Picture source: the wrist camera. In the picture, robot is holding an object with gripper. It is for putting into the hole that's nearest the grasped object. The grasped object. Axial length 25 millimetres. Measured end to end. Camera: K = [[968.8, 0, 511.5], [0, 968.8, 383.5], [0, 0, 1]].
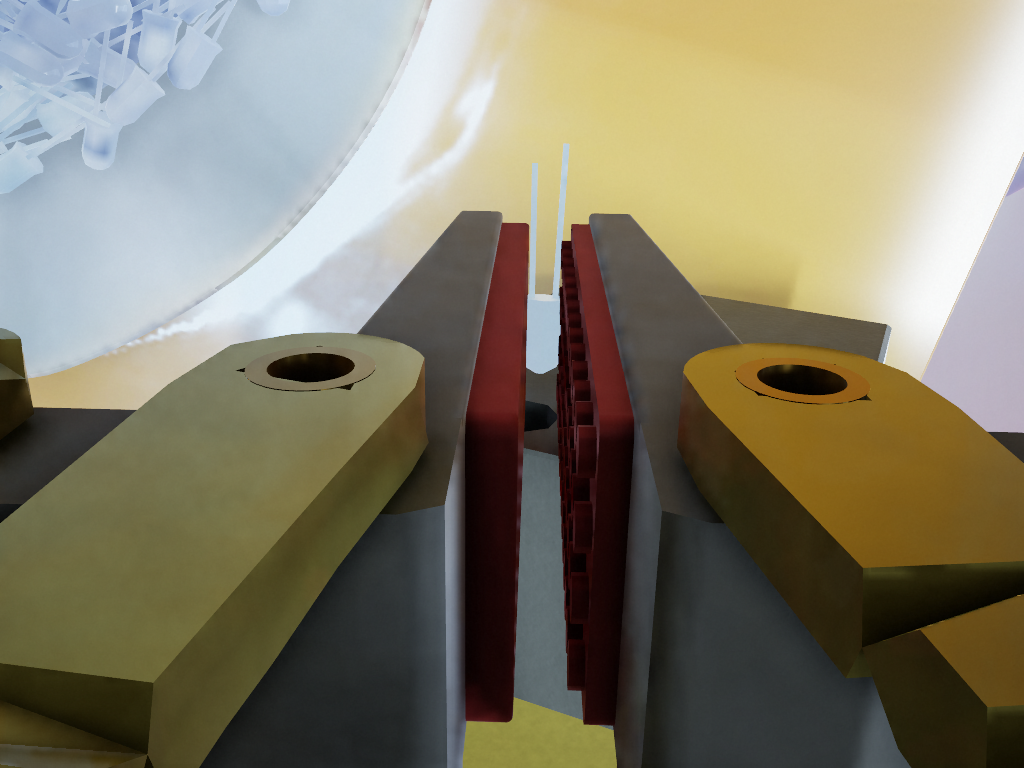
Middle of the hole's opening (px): [520, 415]
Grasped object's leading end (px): [539, 372]
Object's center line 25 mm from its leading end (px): [552, 145]
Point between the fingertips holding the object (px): [543, 320]
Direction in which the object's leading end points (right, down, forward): [-0.05, 0.97, 0.22]
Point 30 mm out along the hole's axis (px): [531, 169]
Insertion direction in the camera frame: [-0.03, 0.92, 0.40]
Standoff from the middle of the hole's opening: 8.4 mm
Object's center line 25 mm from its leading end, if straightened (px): [550, 148]
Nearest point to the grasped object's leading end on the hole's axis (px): [523, 351]
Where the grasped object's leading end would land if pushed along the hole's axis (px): [536, 439]
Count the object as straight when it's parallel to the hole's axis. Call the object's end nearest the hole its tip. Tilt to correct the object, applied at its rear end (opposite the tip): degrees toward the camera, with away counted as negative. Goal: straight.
11°
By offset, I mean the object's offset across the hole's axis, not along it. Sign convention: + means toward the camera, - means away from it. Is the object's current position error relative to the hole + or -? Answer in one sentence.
The error is +.
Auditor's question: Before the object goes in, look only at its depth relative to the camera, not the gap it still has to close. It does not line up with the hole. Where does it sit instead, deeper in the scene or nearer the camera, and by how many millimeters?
Nearer the camera, 6.4 mm
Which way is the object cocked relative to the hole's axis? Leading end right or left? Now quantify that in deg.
Left, 1°
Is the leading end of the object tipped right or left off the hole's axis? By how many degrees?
Left, 1°
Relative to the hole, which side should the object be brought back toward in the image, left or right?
Left
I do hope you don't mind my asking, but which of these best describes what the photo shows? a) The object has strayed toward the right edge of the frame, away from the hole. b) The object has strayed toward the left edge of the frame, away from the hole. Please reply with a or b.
a
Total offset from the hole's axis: 6.7 mm
